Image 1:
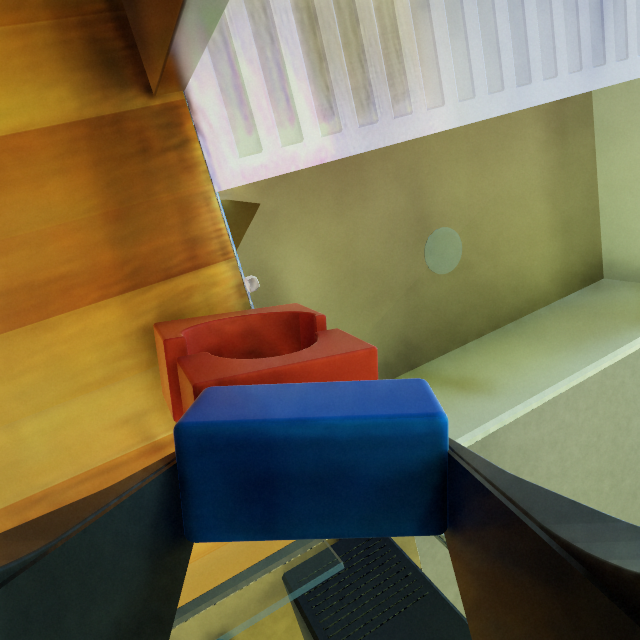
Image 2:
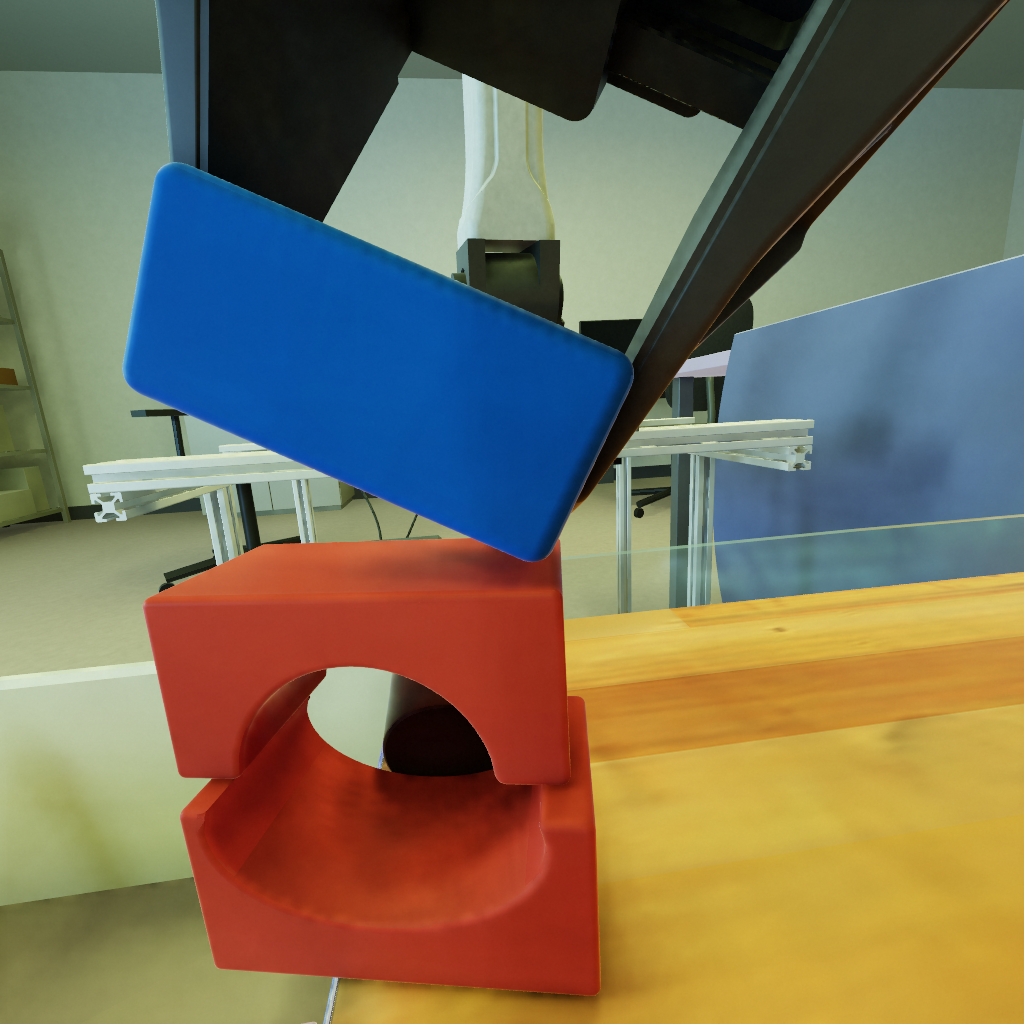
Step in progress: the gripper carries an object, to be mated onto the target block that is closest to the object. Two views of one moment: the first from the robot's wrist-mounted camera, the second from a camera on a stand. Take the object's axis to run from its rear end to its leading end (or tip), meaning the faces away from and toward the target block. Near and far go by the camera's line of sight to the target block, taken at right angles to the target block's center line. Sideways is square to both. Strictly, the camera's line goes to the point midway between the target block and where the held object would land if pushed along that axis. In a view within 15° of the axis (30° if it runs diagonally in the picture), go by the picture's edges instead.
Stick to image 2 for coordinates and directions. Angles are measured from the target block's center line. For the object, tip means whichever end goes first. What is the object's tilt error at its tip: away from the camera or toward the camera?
The tip is off by 14° away from the camera.
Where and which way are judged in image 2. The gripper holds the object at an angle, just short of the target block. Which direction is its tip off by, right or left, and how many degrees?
Left, 23 degrees
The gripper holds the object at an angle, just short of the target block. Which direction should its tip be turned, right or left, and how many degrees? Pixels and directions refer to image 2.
Right, 23 degrees
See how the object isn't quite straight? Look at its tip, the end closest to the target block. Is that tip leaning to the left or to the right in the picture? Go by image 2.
Left
